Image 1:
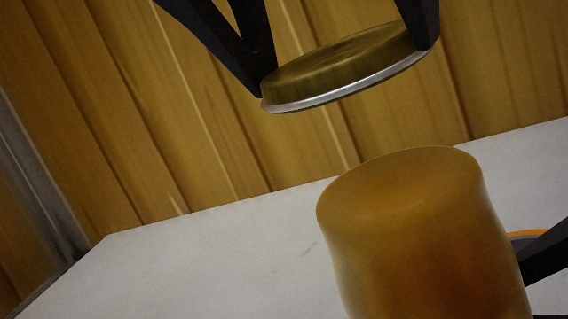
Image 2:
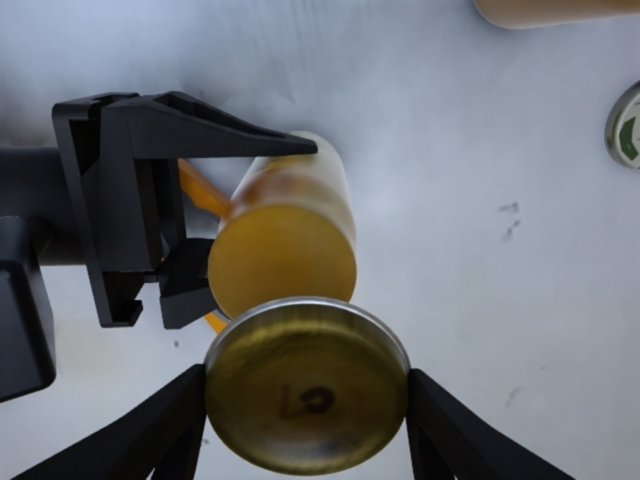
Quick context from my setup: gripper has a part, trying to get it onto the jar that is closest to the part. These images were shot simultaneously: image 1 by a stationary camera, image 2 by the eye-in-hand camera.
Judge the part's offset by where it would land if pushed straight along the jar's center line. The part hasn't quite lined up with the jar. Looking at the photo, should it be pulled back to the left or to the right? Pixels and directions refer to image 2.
It should be pulled back to the left.
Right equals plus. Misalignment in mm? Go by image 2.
10.9 mm
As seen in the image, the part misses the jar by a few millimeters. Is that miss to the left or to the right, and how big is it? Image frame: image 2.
To the right, 10.9 mm
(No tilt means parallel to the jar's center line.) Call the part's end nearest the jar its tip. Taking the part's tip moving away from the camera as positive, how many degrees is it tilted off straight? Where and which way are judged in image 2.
1.5°
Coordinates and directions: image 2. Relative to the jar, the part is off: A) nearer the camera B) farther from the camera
B
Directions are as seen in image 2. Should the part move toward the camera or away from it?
toward
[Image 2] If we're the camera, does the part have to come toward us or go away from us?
toward us
